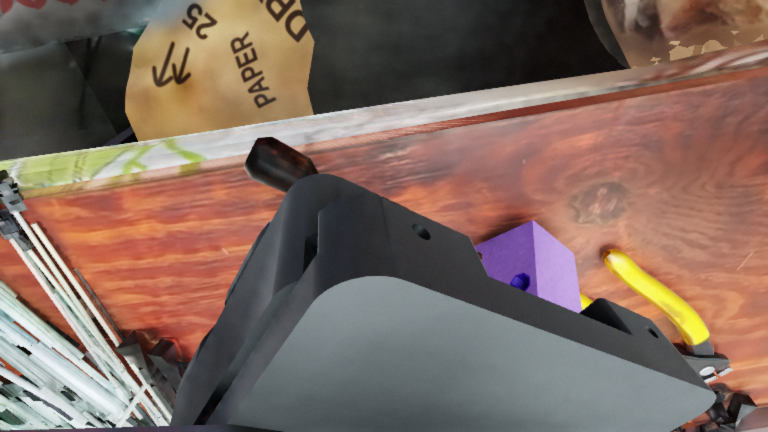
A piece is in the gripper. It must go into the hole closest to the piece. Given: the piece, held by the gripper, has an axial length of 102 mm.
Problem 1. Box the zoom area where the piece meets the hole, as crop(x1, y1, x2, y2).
crop(440, 220, 540, 320)
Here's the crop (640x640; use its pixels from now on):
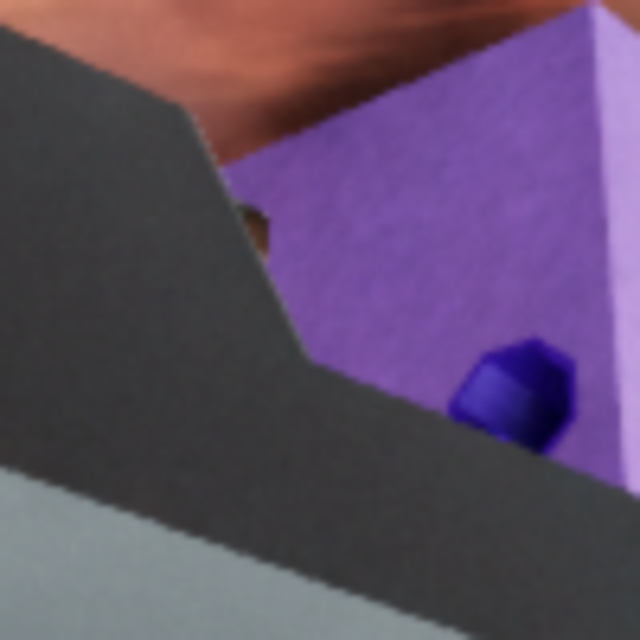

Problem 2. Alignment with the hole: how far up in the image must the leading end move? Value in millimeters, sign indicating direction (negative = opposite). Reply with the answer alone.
2.3

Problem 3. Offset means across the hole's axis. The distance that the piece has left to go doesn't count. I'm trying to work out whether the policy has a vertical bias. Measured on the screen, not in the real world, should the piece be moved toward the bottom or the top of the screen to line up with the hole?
Top

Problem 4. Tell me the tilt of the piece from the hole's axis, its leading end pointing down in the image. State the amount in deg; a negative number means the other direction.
-8

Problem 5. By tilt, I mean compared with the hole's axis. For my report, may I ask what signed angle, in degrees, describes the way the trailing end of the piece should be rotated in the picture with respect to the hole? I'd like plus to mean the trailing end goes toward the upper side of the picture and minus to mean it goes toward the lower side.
+8°
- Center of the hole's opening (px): (511, 409)
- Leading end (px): (234, 256)
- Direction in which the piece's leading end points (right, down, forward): [0.86, 0.41, 0.30]
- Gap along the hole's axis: 28.4 mm
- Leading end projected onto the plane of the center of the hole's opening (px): (495, 436)
